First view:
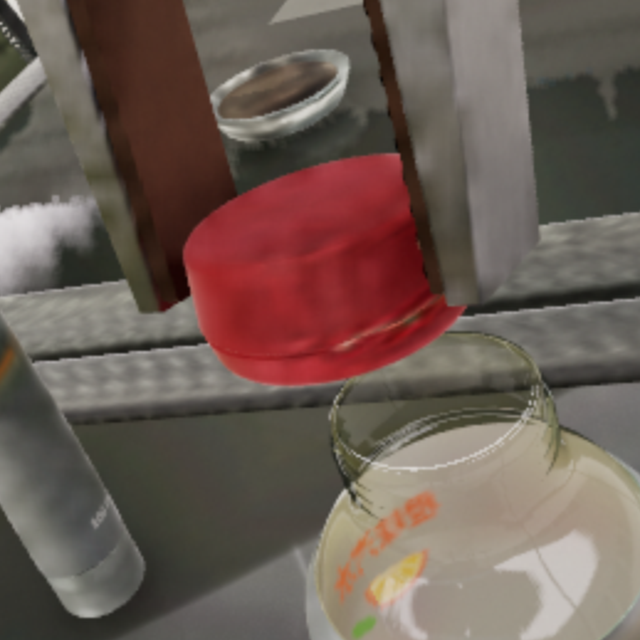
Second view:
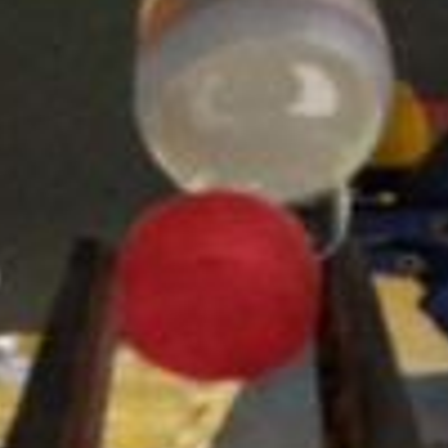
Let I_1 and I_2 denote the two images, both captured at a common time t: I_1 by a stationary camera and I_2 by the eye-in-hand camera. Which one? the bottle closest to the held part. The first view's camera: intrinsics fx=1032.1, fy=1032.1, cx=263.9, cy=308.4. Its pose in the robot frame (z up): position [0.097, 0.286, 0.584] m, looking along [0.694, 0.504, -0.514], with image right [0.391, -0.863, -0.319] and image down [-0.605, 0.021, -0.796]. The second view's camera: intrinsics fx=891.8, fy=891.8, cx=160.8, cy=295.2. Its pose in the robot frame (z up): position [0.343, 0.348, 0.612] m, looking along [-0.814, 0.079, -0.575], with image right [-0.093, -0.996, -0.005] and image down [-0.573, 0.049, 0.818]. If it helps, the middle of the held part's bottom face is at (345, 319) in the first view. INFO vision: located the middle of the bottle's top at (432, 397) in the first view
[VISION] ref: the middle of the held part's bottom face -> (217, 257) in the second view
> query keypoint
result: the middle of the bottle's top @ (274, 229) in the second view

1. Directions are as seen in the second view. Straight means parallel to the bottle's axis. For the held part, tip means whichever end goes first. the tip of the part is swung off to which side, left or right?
right
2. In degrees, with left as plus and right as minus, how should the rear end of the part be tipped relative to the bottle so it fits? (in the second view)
-2°
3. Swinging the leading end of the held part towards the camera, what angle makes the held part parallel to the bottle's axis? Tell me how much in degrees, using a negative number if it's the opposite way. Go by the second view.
8
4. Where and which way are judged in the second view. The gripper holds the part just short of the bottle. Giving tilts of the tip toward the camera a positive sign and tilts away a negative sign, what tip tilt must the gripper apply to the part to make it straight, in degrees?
+8°
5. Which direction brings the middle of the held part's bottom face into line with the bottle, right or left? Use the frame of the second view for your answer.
right
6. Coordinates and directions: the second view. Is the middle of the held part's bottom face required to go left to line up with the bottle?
no
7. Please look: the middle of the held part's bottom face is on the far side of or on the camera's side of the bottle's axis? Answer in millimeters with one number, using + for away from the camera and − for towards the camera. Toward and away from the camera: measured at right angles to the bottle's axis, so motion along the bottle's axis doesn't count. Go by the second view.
-4.9
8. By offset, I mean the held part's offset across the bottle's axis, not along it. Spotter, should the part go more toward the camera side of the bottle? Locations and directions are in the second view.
No
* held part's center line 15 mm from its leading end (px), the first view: (315, 224)
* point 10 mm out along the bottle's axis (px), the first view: (414, 340)
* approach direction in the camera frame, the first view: [0.32, 0.80, 0.51]
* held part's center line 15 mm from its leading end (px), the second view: (216, 314)
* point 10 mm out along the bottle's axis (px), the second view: (277, 267)
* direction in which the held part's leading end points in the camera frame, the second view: [0.06, -0.73, 0.68]
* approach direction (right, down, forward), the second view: [0.00, -0.82, 0.58]
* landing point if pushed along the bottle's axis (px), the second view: (216, 217)
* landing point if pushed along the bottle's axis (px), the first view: (364, 374)
